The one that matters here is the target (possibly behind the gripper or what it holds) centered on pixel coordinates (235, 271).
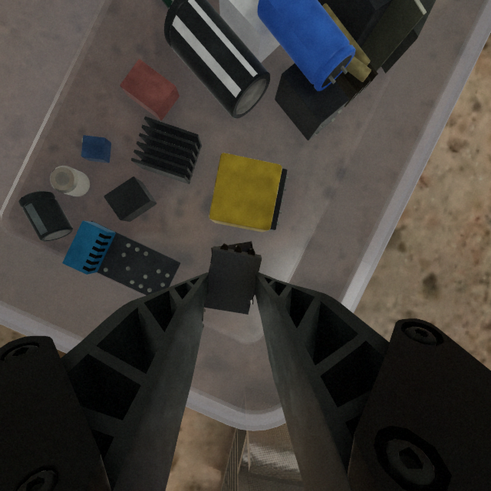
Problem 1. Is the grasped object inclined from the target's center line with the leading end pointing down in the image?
No
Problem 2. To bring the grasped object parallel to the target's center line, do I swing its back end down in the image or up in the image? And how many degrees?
Up, 15°
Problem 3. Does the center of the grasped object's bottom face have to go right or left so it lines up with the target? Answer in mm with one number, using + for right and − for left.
1.8
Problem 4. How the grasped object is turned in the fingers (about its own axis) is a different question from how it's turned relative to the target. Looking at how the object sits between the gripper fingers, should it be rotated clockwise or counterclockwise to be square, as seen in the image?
Counterclockwise
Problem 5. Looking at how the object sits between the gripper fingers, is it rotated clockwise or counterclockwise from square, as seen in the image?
Clockwise
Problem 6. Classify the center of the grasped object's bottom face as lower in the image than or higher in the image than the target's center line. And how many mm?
Lower, 1.5 mm
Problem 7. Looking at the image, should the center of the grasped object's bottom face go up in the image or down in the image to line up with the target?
Up
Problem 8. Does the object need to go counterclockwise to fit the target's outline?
Yes
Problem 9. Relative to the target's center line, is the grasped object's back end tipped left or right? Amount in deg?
Right, 1°
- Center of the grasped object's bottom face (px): (231, 278)
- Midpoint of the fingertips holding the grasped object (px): (231, 277)
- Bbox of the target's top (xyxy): [210, 240, 260, 301]
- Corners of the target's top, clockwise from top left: (210, 247), (252, 240), (260, 294), (219, 301)
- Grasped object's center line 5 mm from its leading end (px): (231, 283)
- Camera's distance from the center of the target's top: 11.4 cm
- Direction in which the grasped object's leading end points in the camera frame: [-0.05, -0.28, 0.96]
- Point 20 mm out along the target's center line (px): (235, 277)
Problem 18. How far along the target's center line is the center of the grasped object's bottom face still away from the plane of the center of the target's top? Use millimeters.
Unclear when looking along the axis: about 5 to 17 mm. A look from the side would help.
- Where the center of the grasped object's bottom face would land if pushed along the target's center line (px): (231, 274)
